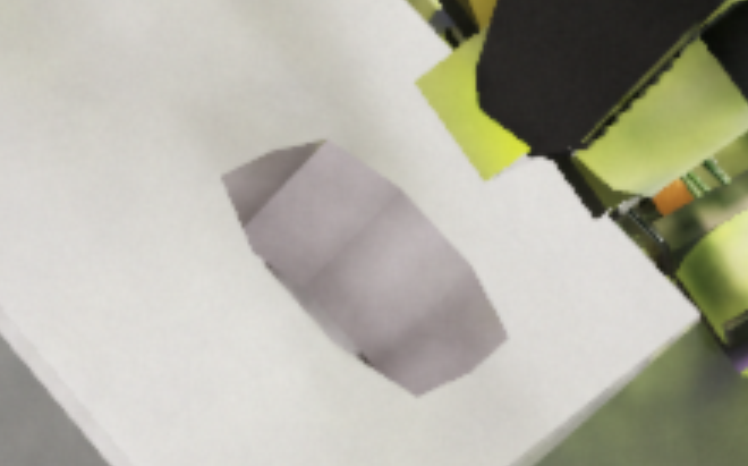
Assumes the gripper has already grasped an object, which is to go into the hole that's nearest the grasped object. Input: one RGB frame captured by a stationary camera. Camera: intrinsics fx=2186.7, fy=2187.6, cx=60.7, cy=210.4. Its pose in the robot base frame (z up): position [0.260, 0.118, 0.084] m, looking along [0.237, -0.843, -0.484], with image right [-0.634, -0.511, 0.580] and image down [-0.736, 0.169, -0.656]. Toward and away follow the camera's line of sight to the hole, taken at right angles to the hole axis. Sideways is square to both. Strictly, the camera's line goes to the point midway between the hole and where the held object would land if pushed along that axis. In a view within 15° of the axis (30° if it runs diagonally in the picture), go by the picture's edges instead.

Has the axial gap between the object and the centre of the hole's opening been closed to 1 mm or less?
no
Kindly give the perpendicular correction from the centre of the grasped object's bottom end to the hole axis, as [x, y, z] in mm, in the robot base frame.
[-0.3, -0.6, 0.0]
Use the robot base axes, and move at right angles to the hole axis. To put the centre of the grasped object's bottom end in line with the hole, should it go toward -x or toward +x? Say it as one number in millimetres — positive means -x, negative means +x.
0.3
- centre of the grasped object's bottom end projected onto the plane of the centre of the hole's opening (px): (363, 258)
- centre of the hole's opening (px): (369, 259)
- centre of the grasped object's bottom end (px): (514, 107)
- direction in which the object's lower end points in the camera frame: [-0.67, 0.55, 0.50]
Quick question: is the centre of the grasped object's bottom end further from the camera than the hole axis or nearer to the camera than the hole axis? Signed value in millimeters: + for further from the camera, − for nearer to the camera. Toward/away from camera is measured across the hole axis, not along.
-0.6
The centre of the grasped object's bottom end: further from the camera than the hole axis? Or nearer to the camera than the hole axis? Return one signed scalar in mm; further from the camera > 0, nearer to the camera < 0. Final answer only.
-0.6
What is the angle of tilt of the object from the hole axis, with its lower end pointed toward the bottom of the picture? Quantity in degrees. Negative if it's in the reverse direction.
-8
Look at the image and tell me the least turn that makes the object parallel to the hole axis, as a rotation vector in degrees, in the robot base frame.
[-1, 8, 0]
